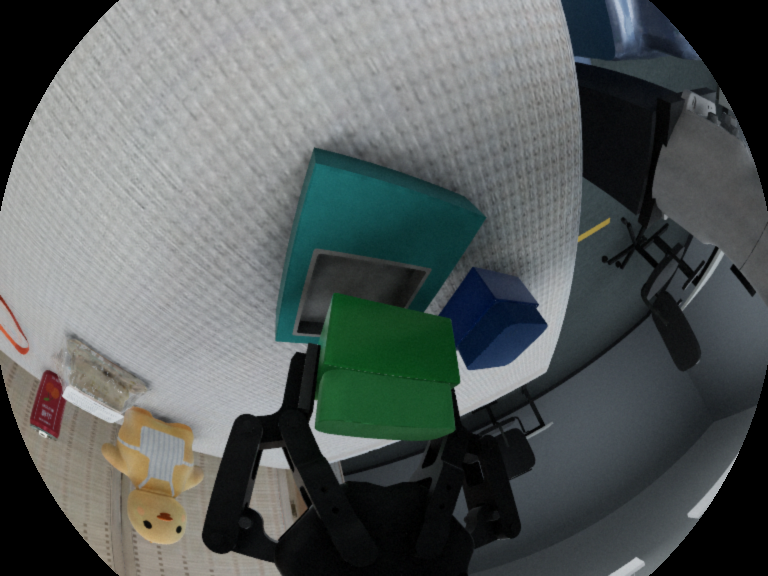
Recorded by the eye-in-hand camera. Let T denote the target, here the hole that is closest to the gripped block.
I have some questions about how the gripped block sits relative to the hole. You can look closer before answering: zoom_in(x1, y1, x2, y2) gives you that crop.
zoom_in(160, 180, 450, 470)
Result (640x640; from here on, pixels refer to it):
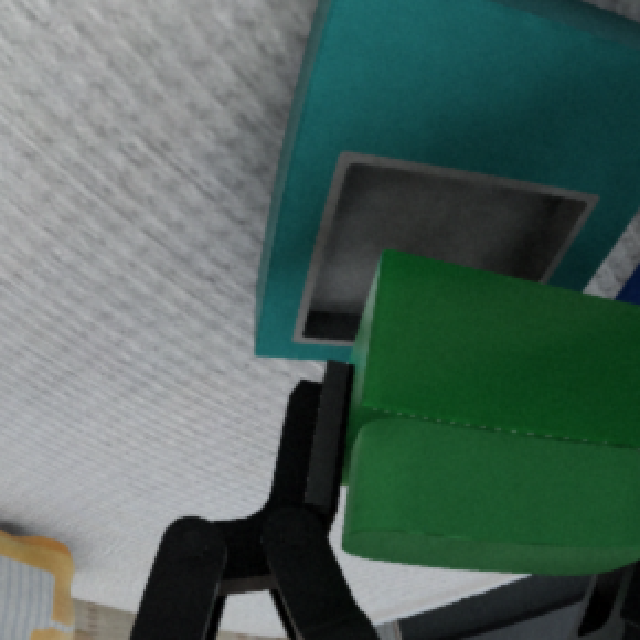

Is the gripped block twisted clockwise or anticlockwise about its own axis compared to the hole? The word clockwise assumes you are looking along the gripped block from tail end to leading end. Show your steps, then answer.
Across its leading end, its midline runs from (359, 325) to (586, 369)
Matched to the hole, that would run from (360, 321) to (583, 372)
So it's rolled about 4° anticlockwise
Answer: Anticlockwise

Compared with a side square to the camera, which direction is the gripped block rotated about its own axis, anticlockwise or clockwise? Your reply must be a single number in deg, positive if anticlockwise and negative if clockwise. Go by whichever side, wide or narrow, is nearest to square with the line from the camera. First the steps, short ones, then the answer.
Across its leading end, its midline runs from (359, 325) to (586, 369)
Square to the camera, that would run from (359, 346) to (597, 351)
So it's rolled about 18° clockwise
Answer: -18

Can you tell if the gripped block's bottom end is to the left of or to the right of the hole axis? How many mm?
Right, 5.3 mm

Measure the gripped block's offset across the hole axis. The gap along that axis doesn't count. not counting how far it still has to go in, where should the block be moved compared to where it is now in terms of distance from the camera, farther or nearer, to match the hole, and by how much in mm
nearer, 8.7 mm

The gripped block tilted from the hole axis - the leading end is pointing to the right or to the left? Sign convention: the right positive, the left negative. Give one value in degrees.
15
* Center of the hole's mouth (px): (437, 273)
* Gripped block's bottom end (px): (478, 350)
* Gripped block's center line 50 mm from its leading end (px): (475, 537)
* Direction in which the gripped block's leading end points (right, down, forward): [0.00, -0.73, 0.68]
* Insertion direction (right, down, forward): [-0.25, -0.69, 0.69]
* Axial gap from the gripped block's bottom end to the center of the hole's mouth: 22.0 mm
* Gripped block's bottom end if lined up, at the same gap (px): (453, 337)
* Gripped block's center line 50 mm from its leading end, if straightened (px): (531, 528)
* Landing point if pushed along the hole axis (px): (460, 288)
